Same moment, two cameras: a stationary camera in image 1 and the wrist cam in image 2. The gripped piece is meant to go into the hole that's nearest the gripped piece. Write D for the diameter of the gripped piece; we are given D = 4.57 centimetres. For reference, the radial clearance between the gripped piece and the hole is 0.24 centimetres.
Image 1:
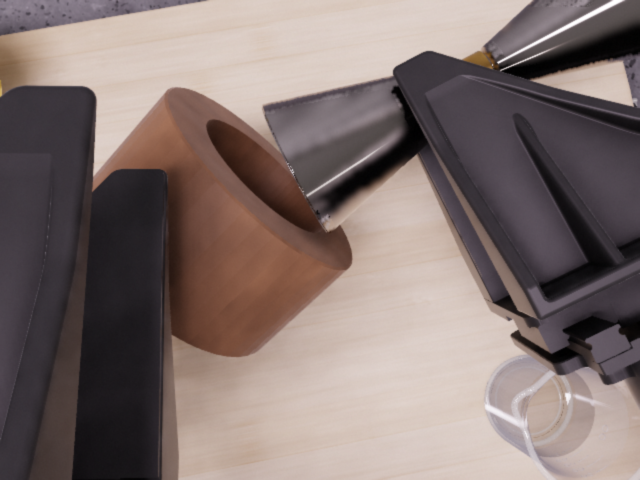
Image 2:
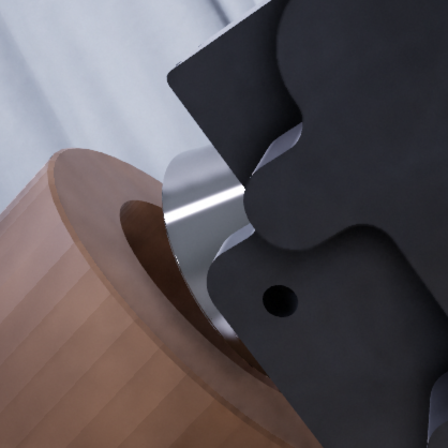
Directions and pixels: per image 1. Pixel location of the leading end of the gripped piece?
(295, 170)

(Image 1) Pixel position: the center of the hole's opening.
(267, 175)

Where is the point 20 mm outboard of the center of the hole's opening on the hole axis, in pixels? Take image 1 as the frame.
(309, 131)

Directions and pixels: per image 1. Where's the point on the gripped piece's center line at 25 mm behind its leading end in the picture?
(365, 133)

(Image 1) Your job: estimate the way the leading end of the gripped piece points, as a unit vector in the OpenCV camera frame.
[-0.89, 0.45, 0.08]

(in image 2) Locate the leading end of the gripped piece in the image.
(247, 264)

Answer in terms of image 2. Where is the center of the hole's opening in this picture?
(226, 295)

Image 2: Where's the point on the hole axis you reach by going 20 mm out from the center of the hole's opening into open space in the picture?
(300, 217)

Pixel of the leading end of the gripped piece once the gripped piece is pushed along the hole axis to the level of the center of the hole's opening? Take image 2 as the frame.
(215, 298)

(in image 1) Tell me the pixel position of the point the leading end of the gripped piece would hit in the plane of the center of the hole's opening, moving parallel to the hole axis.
(277, 189)

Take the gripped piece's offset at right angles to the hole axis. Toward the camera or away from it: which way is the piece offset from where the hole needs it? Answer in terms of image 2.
Toward

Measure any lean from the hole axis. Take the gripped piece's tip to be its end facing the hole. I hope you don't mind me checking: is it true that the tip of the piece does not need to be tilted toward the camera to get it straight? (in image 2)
No

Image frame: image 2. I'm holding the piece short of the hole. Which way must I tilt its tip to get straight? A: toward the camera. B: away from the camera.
A

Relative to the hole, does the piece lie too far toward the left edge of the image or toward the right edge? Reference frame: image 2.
It lies too far toward the left edge.

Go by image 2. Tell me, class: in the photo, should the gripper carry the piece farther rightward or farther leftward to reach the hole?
It should carry it farther rightward.

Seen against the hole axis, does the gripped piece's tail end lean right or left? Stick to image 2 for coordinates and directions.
right

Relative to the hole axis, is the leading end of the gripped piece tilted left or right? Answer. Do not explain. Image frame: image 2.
left

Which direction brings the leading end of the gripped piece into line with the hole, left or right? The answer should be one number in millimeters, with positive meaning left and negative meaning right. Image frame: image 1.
5.4

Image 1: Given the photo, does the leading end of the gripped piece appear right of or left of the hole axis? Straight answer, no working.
right

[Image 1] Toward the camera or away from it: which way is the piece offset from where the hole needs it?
Toward

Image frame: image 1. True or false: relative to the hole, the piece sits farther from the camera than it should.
False
